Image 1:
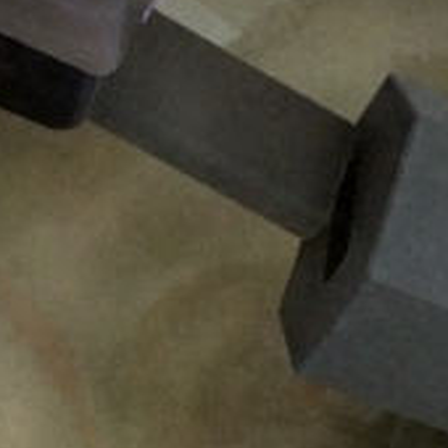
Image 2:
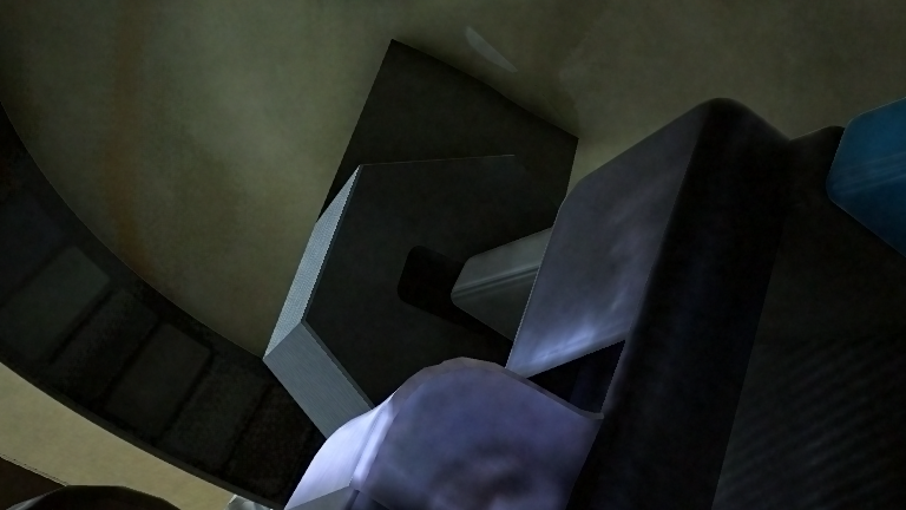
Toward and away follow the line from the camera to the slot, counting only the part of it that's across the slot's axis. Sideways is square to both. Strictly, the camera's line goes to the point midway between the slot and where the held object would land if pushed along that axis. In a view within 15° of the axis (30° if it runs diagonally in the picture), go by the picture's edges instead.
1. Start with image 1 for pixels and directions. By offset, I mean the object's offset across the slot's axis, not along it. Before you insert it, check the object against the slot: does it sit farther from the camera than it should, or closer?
Farther

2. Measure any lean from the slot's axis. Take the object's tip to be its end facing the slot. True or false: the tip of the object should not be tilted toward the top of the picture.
False

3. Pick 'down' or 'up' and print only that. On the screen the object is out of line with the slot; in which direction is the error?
up

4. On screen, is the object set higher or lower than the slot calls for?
higher

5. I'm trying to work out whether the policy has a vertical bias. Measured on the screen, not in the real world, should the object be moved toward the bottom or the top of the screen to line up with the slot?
Bottom
